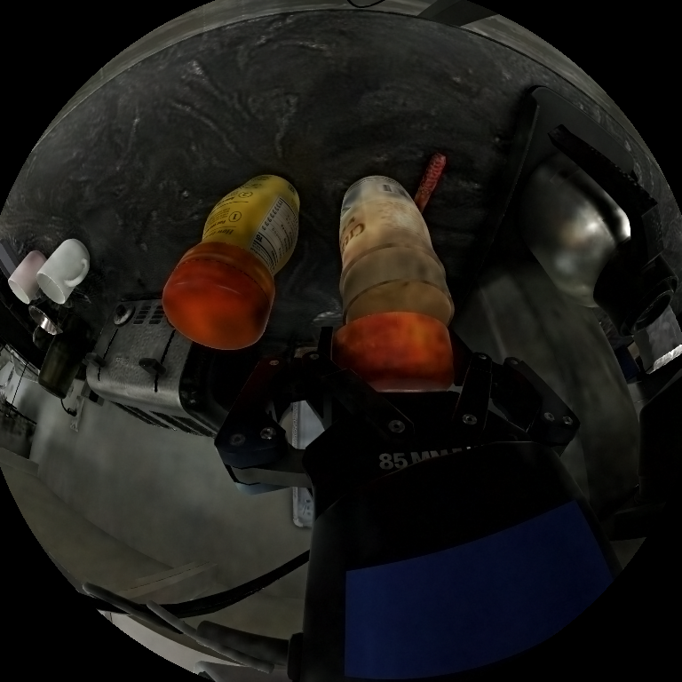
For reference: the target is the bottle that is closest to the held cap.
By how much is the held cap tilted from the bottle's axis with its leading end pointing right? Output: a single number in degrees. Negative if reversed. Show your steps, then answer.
Leading end at (390, 343)
20 mm back along its center line: (392, 373)
If it were straight, that would be at (393, 371)
The difference has a component of 1.1 px left
At about 1.66 px/mm, that's 1.1 / 1.66 = 0.7 mm
Its back end leans asin(0.7 / 20) = 2° that way, so its leading end points right
So: 2
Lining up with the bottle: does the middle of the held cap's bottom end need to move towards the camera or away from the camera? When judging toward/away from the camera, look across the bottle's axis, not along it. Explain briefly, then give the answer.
Leading end at (390, 343), bottle at (399, 320)
Gap along the axis ≈ 7.5 mm
Pushed straight on, it lands at (389, 334)
Its miss has a component of 12.2 px away from the camera
Scale that way ≈ 0.94 px/mm
Offset = 12.2 / 0.94 = 13.0 mm
So: Towards
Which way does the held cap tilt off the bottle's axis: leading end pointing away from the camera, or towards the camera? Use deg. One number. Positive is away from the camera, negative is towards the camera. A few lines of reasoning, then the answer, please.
If it were straight, the held cap would be seen about 57° from end-on
It's seen about 64° from end-on
Its back end leans 64 - 57 = 7° away from the camera, so its leading end points towards the camera
So: -7
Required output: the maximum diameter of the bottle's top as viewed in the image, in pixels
112 px
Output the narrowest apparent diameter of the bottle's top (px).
71 px
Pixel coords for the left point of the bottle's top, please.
(343, 328)
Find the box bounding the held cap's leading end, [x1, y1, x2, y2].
[331, 311, 448, 365]
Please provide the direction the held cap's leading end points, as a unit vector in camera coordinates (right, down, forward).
[0.02, -0.89, 0.45]
